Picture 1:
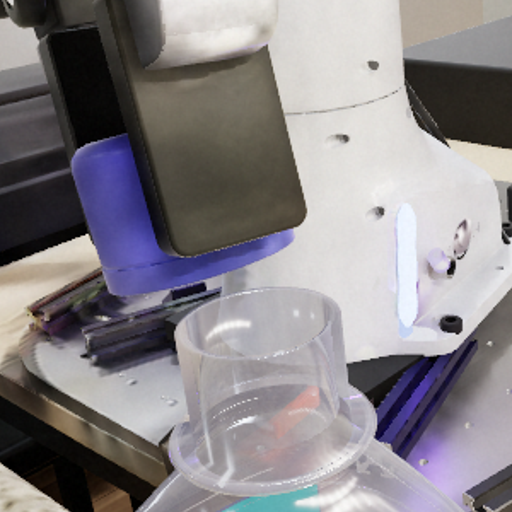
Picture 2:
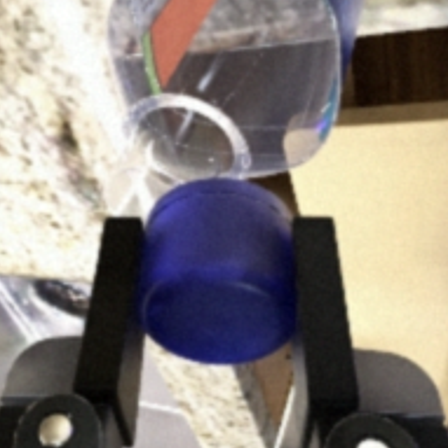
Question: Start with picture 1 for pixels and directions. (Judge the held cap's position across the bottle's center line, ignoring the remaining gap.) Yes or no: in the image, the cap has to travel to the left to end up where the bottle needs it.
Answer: No
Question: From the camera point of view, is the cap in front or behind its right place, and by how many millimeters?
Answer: Behind, 15 mm
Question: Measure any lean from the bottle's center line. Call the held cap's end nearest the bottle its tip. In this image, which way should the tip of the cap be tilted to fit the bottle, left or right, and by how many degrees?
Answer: Left, 8 degrees
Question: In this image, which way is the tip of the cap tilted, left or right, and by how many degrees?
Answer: Right, 8 degrees
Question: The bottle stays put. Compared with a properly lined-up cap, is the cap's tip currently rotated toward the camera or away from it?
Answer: The tip is rotated 13° toward the camera.
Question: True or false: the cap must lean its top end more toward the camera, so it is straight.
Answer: True
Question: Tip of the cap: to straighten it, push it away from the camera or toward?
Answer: Away
